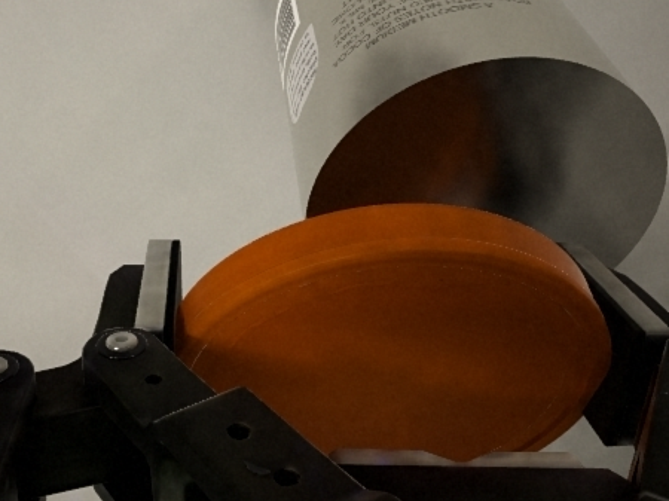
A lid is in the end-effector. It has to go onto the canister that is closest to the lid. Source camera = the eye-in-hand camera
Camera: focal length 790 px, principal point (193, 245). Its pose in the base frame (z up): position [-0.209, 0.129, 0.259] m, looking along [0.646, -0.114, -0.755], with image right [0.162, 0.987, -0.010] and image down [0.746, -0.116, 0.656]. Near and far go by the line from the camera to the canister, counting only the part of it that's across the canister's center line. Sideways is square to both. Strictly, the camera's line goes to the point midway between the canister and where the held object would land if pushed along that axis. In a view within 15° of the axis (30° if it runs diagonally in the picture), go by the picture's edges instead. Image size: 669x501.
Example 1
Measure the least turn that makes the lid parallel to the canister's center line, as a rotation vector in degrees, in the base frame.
[0, -5, 0]
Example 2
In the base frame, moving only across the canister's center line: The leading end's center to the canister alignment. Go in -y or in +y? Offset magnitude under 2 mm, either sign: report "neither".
+y
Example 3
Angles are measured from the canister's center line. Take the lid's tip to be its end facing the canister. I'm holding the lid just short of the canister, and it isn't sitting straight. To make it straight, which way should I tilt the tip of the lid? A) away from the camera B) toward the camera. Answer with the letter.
A
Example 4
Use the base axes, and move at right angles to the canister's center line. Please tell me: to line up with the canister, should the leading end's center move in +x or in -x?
-x
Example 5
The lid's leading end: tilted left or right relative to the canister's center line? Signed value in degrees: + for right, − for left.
1
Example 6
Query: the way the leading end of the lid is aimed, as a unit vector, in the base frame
[-0.08, 0.00, -1.00]
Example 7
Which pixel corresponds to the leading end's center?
(371, 354)
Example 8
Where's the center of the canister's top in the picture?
(479, 215)
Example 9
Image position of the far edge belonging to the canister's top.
(506, 326)
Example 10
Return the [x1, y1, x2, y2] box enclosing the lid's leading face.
[165, 203, 591, 458]
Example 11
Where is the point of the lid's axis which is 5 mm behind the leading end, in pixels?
(376, 377)
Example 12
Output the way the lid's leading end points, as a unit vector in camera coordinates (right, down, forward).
[0.00, -0.72, 0.70]
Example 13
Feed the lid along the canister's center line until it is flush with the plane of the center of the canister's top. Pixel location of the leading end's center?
(347, 241)
